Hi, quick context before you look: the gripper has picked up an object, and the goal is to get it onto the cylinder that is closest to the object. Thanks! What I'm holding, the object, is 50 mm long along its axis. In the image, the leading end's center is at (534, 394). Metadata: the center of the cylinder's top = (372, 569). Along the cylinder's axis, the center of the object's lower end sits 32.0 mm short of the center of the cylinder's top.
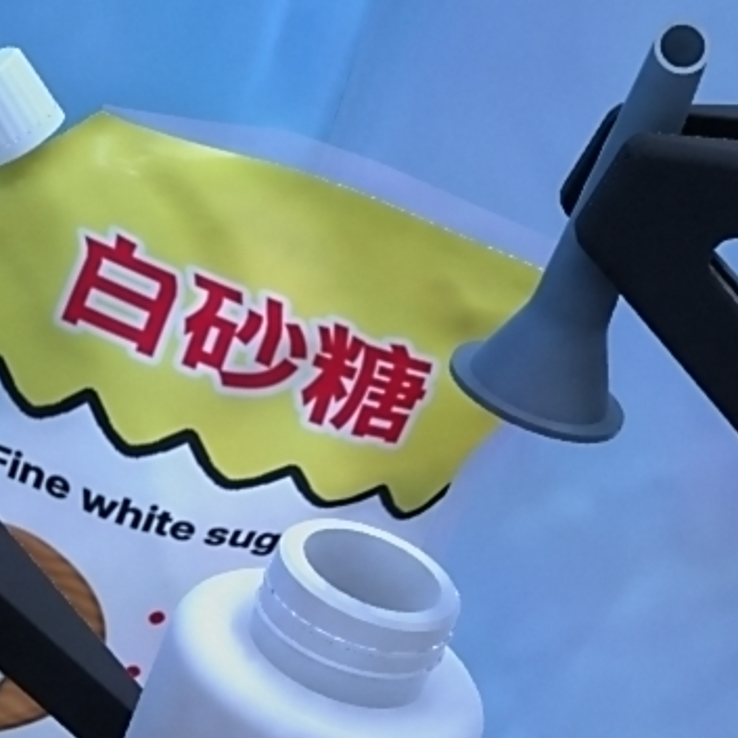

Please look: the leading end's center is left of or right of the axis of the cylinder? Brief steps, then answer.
Leading end at (534, 394), cylinder at (372, 569)
Gap along the axis ≈ 32.0 mm
Pushed straight on, it lands at (439, 604)
Its miss has a component of 75.7 px right
Scale that way ≈ 7.8 px/mm
Offset = 75.7 / 7.8 = 9.7 mm
=> right
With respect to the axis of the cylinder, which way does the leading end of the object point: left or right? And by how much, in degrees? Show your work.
Leading end at (534, 394)
30 mm back along its center line: (626, 178)
If it were straight, that would be at (631, 180)
The difference has a component of 5.7 px left
At about 8.49 px/mm, that's 5.7 / 8.49 = 0.7 mm
Its tail end leans asin(0.7 / 30) = 1° that way, so its leading end points right
=> right, 1 deg
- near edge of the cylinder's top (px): (353, 610)
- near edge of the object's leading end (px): (521, 428)
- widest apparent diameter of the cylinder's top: 193 px
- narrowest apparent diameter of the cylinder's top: 87 px
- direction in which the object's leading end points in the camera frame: [-0.31, 0.84, 0.45]
